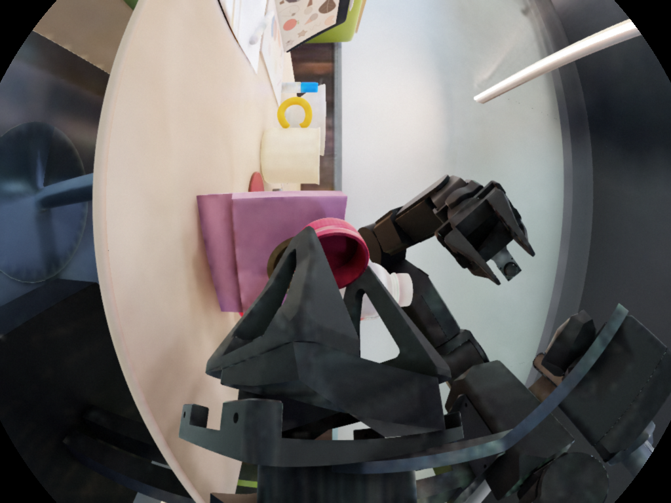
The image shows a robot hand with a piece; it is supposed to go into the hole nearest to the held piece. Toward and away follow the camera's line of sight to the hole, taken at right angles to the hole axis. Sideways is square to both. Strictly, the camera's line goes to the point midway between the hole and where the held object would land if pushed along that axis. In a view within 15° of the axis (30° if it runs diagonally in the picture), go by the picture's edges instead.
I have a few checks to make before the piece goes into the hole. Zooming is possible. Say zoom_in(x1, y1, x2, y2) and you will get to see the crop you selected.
zoom_in(190, 130, 430, 370)
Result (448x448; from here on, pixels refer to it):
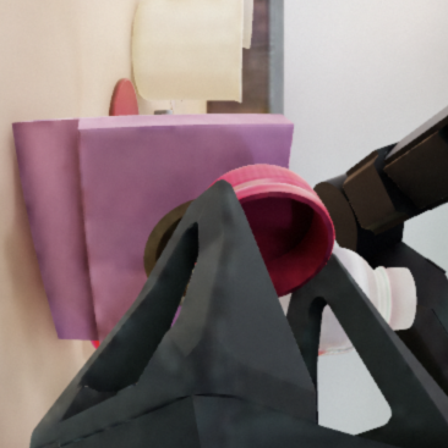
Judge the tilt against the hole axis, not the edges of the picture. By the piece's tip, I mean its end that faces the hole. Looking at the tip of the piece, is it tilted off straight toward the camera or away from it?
Toward
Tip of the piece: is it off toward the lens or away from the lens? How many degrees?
Toward the lens, 5°
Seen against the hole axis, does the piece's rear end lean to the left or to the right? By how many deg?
left, 9°
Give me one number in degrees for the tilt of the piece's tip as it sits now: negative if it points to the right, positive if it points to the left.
-9°
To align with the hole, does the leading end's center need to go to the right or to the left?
left
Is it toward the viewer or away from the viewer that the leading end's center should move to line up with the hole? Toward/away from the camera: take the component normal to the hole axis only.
away
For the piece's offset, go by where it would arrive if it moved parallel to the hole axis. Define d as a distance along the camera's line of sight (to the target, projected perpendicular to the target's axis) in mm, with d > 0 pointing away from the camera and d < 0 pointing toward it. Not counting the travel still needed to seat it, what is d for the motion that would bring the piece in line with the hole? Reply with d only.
24
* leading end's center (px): [255, 216]
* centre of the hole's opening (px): [209, 256]
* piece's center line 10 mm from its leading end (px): [261, 235]
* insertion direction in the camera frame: [-0.32, -0.47, 0.82]
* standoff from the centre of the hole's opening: 28 mm
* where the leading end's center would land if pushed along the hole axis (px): [232, 182]
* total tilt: 10°
